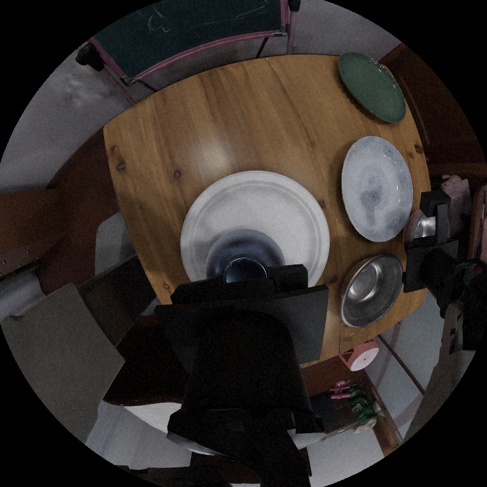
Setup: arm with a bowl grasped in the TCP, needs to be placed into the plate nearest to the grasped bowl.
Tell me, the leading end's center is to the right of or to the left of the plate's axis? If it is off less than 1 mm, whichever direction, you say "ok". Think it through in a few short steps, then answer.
Leading end at [245, 269], plate at [257, 251]
Gap along the axis ≈ 16.8 mm
Pushed straight in, it lands at [245, 264]
Its miss has a component of 13.3 px to the left
Scale that way ≈ 0.67 px/mm
Offset = 13.3 / 0.67 = 19.9 mm
Answer: left
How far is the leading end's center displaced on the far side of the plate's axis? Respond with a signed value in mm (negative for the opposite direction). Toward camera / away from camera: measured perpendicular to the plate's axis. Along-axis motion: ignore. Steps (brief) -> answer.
Leading end at [245, 269], plate at [257, 251]
Gap along the axis ≈ 16.8 mm
Pushed straight in, it lands at [245, 264]
Its miss has a component of 11.9 px further from the camera
Scale that way ≈ 0.64 px/mm
Offset = 11.9 / 0.64 = 18.6 mm
Answer: 18.6
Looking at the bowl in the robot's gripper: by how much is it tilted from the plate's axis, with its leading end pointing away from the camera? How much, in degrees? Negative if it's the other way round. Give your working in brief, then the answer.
Leading end at [245, 269]
50 mm back along its center line: [244, 277]
If it were straight, that would be at [246, 285]
The difference has a component of 7.8 px nearer to the camera
At about 0.78 px/mm, that's 7.8 / 0.78 = 10.0 mm
Its tail end leans asin(10.0 / 50) = 12° that way, so its leading end points further from the camera
Answer: 12
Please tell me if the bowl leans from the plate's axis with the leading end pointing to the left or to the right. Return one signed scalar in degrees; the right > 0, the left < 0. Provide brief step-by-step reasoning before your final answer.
Leading end at [245, 269]
50 mm back along its center line: [244, 277]
If it were straight, that would be at [246, 285]
The difference has a component of 0.1 px to the left
At about 0.87 px/mm, that's 0.1 / 0.87 = 0.1 mm
Its tail end leans asin(0.1 / 50) = 0° that way
Answer: 0
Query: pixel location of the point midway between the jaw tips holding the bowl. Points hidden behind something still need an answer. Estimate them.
[244, 276]
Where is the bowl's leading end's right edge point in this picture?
[285, 264]
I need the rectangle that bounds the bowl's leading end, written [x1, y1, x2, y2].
[206, 228, 285, 306]
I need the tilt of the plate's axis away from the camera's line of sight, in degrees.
17
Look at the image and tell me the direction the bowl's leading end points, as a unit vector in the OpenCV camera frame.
[0.03, -0.05, 1.00]
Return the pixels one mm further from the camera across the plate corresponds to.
0.6
